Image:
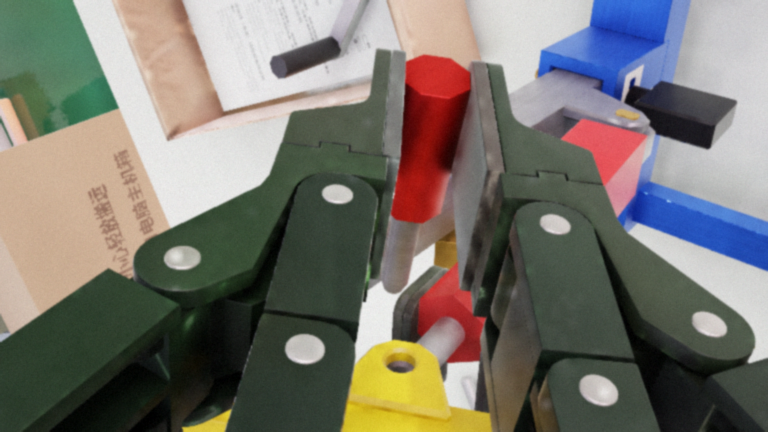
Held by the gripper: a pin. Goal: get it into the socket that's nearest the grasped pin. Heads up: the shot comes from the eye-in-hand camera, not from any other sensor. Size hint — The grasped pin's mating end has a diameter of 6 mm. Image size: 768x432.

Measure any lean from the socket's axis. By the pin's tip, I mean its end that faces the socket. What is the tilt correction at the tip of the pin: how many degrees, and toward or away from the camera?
14° toward the camera

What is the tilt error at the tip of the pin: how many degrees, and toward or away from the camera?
14° away from the camera

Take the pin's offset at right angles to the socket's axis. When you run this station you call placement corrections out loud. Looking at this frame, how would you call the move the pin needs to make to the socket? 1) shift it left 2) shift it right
2

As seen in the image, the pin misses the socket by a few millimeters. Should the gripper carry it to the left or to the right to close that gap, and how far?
To the right, 3 mm

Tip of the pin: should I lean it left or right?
Right.

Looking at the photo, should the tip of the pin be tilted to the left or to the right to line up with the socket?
To the right.

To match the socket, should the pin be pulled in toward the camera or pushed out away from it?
Pulled in

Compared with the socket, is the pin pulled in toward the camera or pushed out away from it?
Pushed out
